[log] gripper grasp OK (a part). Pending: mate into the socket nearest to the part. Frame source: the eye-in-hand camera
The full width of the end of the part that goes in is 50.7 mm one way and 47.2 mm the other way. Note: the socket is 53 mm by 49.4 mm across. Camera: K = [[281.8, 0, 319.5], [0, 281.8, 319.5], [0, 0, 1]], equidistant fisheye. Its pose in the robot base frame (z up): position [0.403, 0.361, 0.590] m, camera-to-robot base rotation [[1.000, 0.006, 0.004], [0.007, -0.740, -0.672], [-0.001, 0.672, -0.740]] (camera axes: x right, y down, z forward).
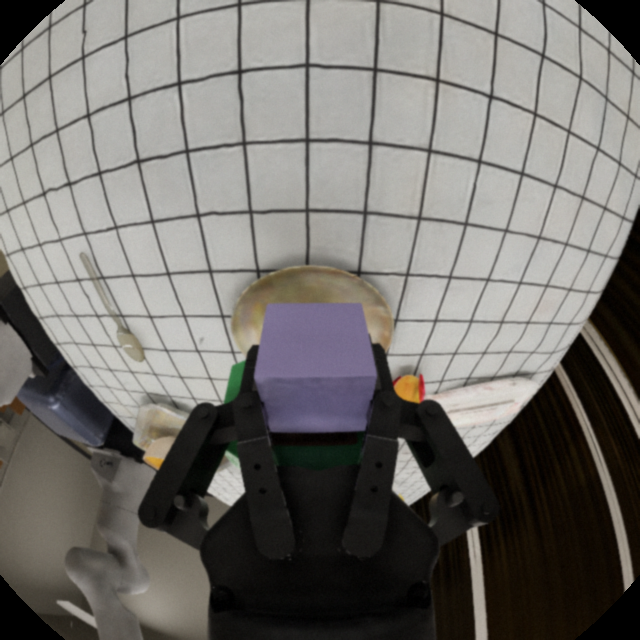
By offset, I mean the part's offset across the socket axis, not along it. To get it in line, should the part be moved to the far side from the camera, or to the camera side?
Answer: To the camera side, 1.8 mm.

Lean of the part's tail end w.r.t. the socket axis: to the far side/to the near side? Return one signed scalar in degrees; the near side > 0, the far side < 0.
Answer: -2

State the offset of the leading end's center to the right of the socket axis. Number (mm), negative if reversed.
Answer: 8.0

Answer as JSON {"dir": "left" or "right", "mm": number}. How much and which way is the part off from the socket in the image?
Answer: {"dir": "right", "mm": 8.0}

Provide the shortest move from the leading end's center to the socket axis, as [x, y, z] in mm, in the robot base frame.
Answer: [-7.9, 0.0, 2.3]

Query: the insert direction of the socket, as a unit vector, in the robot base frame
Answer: [0.00, -1.00, 0.00]

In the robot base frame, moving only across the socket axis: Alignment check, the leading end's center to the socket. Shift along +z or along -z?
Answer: +z

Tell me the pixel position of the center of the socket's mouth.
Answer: (303, 402)

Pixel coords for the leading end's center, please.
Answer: (317, 397)

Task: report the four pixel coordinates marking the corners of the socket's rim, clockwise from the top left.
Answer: (262, 368), (346, 368), (352, 440), (253, 440)

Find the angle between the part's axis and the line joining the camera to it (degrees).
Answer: 34

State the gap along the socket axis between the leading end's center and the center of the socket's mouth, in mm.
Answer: 2.6

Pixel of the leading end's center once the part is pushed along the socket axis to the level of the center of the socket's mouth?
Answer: (317, 399)

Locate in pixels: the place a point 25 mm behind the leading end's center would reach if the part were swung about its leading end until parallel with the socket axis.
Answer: (317, 370)
